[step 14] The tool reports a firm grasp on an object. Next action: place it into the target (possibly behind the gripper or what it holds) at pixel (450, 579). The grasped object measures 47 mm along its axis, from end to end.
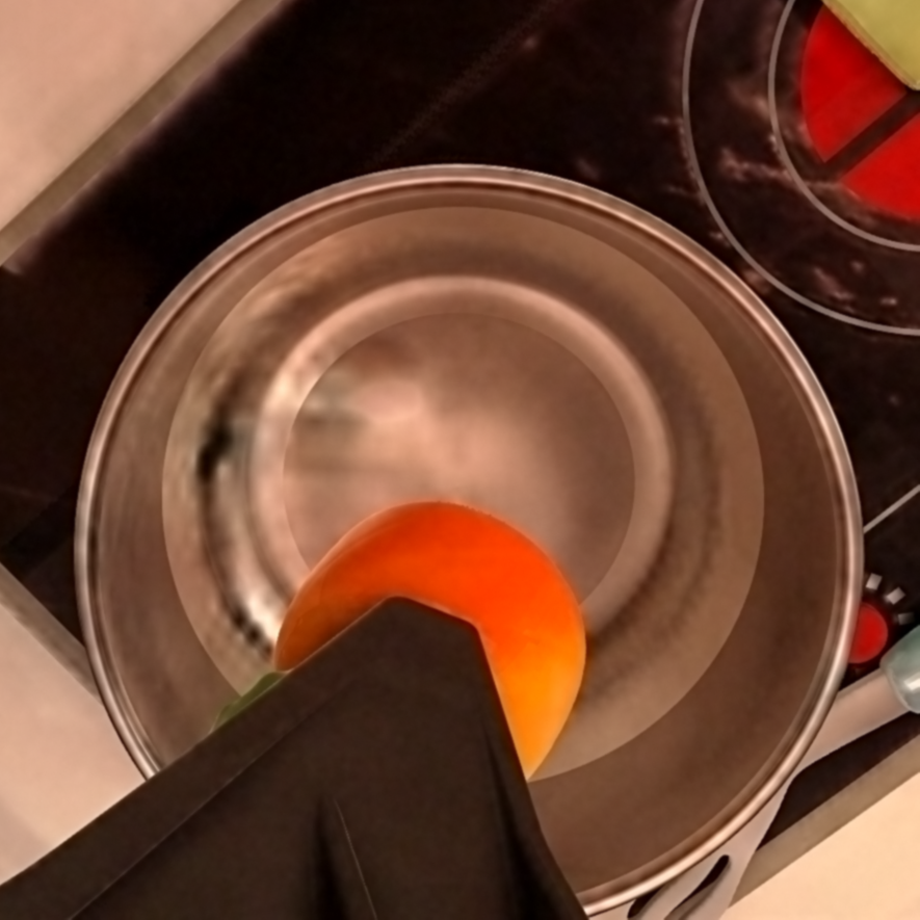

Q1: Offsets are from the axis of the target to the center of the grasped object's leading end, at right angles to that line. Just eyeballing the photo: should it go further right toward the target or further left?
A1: It should go further left.

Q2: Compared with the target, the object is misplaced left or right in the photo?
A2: Right

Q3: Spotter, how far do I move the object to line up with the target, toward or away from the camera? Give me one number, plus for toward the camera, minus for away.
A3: +0.8 mm

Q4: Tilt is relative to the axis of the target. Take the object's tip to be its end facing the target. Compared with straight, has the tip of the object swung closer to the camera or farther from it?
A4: closer

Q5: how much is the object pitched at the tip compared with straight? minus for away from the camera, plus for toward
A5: +8°

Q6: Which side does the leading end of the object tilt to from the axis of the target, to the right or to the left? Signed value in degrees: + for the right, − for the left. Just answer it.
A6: 20

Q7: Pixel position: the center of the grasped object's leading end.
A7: (455, 618)

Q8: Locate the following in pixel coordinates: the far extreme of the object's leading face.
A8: (461, 732)

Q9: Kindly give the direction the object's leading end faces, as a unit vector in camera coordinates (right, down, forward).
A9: [0.39, -0.33, 0.86]

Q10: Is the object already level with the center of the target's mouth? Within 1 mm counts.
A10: No

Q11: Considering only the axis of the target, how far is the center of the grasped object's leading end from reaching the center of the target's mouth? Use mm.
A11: 12.7 mm

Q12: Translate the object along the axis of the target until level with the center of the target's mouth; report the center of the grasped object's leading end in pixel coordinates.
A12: (455, 584)
